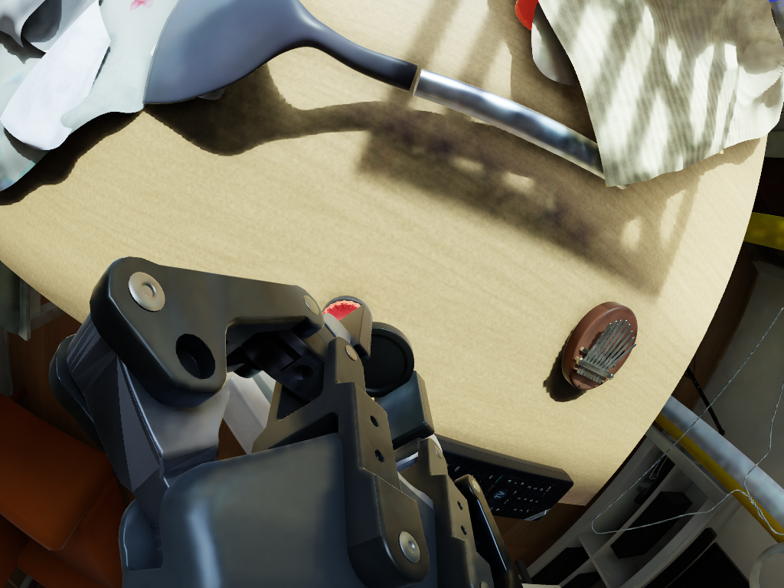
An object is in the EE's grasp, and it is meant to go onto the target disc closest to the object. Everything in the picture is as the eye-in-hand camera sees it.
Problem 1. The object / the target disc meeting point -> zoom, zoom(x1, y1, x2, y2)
zoom(280, 250, 460, 430)
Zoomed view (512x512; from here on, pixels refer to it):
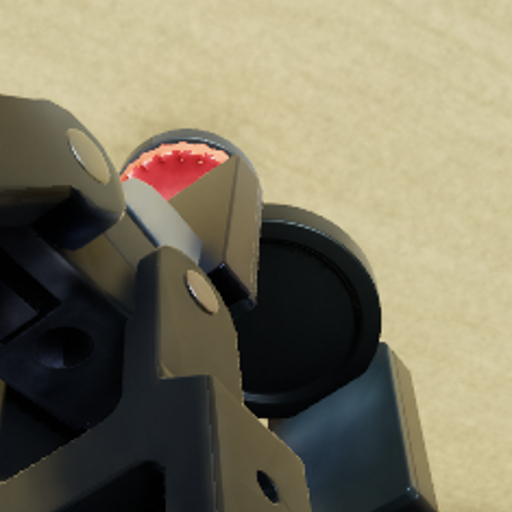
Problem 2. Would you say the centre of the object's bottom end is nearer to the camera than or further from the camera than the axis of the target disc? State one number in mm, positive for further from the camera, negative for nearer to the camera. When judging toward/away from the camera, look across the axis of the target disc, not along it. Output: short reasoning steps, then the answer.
Leading end at [268, 304], target disc at [184, 226]
Gap along the axis ≈ 56.7 mm
Pushed straight on, it lands at [257, 179]
Its miss has a component of 48.8 px nearer to the camera
Scale that way ≈ 4.68 px/mm
Offset = 48.8 / 4.68 = 10.4 mm
Final answer: -10.4
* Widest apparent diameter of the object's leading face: 219 px
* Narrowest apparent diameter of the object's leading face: 193 px
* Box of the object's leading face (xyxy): [160, 202, 378, 396]
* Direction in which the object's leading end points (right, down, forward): [-0.02, -0.28, 0.96]
